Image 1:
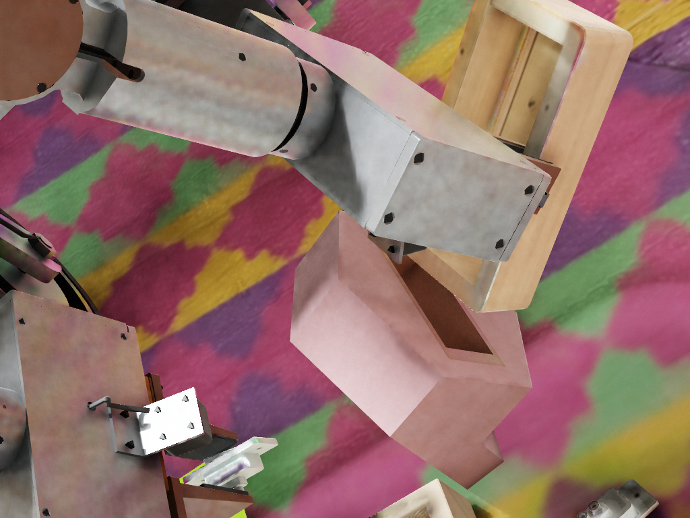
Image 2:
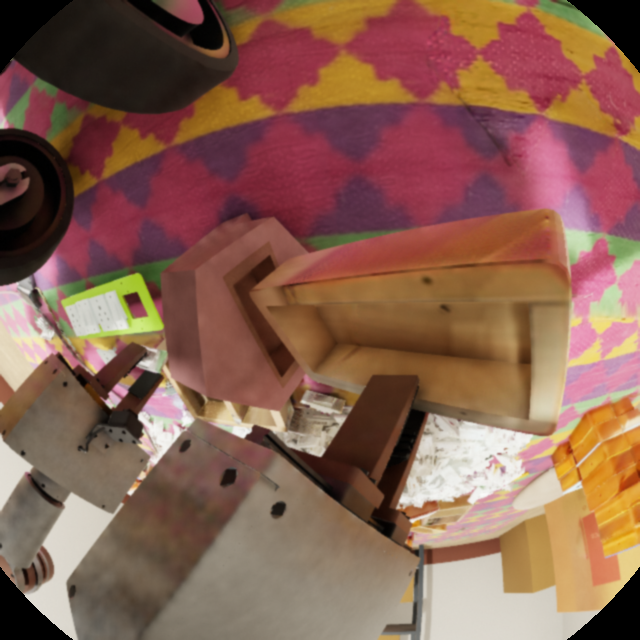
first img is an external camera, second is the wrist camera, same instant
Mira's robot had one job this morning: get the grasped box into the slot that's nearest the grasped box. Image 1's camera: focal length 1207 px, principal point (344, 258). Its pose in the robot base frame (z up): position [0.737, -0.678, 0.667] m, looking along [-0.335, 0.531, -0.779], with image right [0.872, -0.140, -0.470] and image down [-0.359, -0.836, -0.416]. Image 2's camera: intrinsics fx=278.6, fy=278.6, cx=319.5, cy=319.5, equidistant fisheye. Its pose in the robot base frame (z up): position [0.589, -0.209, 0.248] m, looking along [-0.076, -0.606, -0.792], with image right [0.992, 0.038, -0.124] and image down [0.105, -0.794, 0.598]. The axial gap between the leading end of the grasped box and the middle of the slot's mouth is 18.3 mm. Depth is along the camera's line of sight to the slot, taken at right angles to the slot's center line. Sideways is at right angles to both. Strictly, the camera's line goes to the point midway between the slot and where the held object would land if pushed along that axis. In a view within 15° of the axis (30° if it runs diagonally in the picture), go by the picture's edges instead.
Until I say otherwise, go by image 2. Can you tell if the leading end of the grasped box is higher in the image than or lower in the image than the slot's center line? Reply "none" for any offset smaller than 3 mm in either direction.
none
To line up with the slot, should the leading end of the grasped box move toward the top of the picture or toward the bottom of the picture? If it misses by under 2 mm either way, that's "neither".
neither
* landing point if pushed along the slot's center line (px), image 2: (278, 320)
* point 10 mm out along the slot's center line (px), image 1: (444, 284)
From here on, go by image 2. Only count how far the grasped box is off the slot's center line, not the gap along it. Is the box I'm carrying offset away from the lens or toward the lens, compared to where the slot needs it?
It's offset away from the lens.
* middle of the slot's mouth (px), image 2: (275, 319)
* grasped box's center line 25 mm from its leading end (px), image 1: (471, 238)
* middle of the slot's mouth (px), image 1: (434, 296)
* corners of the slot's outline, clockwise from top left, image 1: (377, 240), (424, 250), (493, 354), (446, 347)
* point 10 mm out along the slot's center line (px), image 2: (285, 320)
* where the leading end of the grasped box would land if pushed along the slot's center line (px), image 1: (438, 299)
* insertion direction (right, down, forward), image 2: [-0.84, -0.09, 0.54]
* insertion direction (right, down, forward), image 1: [-0.55, 0.71, 0.43]
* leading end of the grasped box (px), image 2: (297, 322)
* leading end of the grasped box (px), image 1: (457, 277)
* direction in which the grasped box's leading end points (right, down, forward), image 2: [-0.63, -0.03, 0.77]
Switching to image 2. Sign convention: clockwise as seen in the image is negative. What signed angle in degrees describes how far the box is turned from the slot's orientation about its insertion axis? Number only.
2
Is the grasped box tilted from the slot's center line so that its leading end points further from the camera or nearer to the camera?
further
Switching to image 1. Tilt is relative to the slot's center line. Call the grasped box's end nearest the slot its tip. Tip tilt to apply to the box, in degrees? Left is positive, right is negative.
+18°
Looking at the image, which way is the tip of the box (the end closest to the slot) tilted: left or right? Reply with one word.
right
